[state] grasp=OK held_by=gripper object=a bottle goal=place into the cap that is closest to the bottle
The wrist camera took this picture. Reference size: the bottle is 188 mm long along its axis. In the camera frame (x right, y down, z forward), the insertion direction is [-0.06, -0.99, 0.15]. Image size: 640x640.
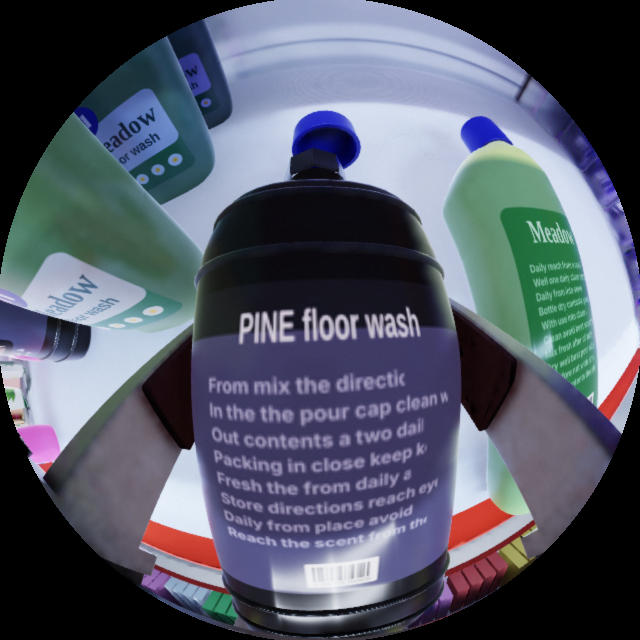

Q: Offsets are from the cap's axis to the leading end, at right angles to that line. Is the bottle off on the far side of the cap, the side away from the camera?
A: Yes
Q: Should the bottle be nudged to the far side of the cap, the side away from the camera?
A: No
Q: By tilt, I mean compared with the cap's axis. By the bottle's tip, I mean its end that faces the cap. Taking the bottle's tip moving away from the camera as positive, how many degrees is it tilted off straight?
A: 9.0°
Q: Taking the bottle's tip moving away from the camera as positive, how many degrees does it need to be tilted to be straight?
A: -9.0°
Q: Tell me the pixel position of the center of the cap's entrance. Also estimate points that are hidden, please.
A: (326, 150)
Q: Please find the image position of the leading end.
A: (314, 172)
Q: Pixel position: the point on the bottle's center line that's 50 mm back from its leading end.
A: (319, 258)
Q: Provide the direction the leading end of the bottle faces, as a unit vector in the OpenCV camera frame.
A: [-0.05, -0.95, 0.31]
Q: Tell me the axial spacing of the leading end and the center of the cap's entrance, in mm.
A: 11 mm
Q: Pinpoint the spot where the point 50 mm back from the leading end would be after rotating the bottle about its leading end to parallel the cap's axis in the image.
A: (322, 269)
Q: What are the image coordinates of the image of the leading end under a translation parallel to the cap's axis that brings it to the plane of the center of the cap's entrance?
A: (313, 158)
